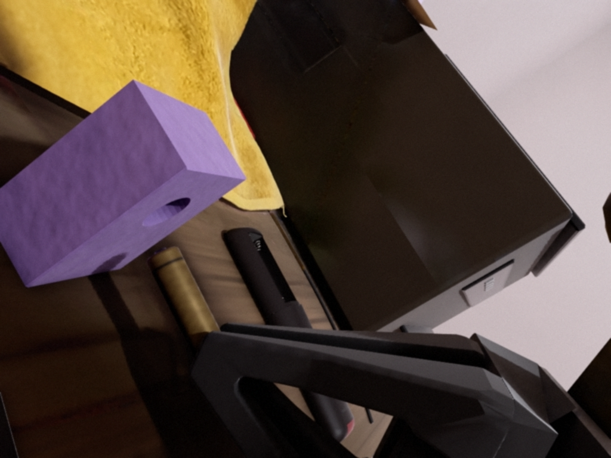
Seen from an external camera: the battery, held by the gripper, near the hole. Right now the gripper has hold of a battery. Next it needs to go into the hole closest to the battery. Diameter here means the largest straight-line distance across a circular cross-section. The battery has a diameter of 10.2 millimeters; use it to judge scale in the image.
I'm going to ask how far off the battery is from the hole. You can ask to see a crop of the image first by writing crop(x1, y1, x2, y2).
crop(10, 140, 240, 370)
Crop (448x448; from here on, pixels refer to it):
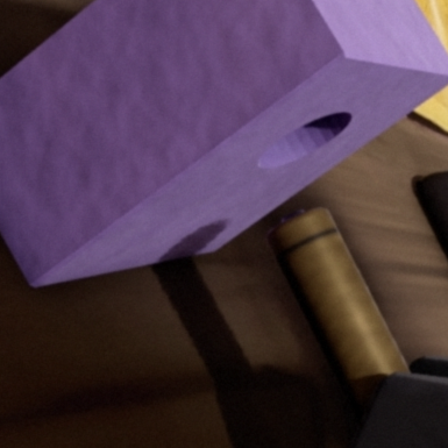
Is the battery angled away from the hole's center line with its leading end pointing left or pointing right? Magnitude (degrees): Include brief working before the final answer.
Leading end at (292, 215)
20 mm back along its center line: (349, 328)
If it were straight, that would be at (357, 324)
The difference has a component of 8.8 px left
At about 6.72 px/mm, that's 8.8 / 6.72 = 1.3 mm
Its tail end leans asin(1.3 / 20) = 4° that way, so its leading end points right
Answer: 4 deg right
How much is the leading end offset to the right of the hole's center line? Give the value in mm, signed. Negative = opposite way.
-7.4
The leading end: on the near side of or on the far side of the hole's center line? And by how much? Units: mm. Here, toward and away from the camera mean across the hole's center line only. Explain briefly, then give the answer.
Leading end at (292, 215), hole at (305, 140)
Gap along the axis ≈ 7.6 mm
Pushed straight in, it lands at (268, 174)
Its miss has a component of 11.9 px to the far side
Scale that way ≈ 1.7 px/mm
Offset = 11.9 / 1.7 = 7.0 mm
Answer: 7.0 mm to the far side
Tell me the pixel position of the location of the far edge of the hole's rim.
(311, 152)
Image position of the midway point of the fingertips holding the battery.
(383, 403)
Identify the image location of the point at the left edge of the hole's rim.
(258, 165)
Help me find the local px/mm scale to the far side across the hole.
1.8
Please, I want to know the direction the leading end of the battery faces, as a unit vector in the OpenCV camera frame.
[-0.47, -0.88, 0.08]
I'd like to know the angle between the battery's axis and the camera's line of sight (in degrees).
80
